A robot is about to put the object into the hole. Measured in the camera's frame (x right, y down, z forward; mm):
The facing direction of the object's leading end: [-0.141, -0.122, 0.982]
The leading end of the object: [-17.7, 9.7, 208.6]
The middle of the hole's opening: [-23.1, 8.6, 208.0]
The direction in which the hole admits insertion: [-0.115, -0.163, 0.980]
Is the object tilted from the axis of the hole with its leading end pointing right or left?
Left

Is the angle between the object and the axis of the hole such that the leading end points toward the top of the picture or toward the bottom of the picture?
Down

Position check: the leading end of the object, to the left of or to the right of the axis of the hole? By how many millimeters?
5.4 mm right

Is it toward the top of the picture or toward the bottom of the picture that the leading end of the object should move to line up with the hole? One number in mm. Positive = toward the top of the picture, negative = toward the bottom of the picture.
1.2
